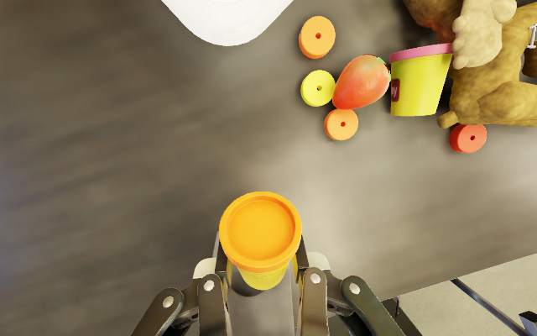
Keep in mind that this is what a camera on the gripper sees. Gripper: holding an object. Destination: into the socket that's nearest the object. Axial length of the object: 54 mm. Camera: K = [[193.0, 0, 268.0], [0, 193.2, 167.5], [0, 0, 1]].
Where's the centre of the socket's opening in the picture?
(250, 266)
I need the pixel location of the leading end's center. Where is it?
(263, 262)
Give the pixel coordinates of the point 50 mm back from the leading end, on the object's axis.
(260, 226)
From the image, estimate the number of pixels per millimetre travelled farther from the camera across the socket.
1.2
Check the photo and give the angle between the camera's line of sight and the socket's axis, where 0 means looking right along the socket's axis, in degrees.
17.9 degrees
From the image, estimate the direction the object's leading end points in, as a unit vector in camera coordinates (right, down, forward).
[0.01, 0.76, 0.65]
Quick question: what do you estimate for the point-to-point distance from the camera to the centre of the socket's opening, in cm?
18.7 cm
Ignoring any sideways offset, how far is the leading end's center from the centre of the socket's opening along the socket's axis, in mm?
Unclear at this size: probably 16 to 36 mm. A closer look would settle it.
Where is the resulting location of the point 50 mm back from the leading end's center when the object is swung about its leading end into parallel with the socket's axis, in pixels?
(261, 233)
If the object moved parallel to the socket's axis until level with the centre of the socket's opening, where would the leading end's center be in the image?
(263, 270)
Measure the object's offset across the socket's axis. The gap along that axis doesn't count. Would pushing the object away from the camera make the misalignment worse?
No
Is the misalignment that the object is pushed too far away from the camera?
No
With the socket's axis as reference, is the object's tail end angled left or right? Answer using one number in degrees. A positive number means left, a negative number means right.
0.1
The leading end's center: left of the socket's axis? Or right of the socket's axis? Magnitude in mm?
Right, 10.8 mm
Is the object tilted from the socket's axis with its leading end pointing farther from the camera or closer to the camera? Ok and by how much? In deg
Closer, 4.9 degrees
